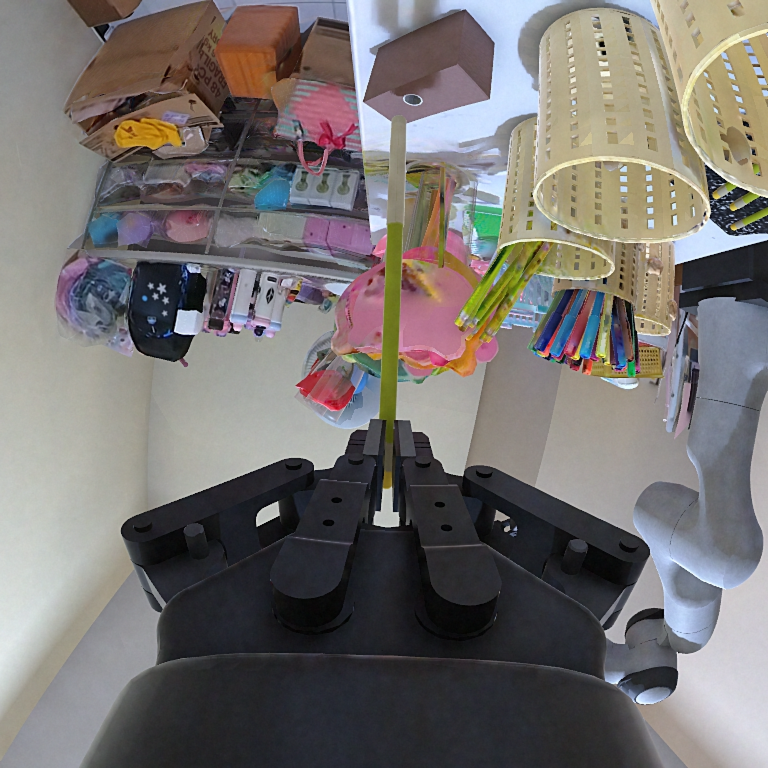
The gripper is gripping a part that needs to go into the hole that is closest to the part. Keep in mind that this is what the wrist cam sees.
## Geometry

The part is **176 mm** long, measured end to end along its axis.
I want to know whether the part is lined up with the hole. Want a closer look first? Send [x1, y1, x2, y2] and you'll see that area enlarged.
[350, 40, 470, 160]
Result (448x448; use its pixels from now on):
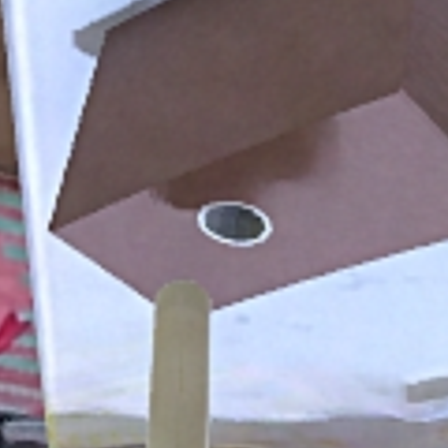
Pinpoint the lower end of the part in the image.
[183, 291]
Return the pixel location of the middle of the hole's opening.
[234, 223]
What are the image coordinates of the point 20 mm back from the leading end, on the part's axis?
[179, 403]
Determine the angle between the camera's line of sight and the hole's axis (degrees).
51°
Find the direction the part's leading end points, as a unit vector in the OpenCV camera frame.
[0.04, -1.00, 0.00]
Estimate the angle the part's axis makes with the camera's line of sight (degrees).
49°
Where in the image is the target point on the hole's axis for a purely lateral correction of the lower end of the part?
[214, 320]
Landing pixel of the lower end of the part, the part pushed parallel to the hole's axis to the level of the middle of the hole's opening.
[205, 194]
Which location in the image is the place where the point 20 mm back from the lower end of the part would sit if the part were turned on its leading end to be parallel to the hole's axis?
[157, 407]
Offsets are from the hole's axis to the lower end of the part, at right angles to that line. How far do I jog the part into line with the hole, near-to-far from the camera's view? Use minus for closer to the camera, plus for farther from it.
+5.6 mm
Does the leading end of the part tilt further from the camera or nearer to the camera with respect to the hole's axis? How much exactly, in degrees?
further, 5°
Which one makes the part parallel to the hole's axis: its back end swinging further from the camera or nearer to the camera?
further
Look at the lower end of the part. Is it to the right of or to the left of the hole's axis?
left
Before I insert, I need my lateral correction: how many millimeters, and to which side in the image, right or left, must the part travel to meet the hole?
4.9 mm, right
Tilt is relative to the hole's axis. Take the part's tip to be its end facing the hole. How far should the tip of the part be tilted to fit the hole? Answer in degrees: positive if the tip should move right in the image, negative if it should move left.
+7°
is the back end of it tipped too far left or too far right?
right
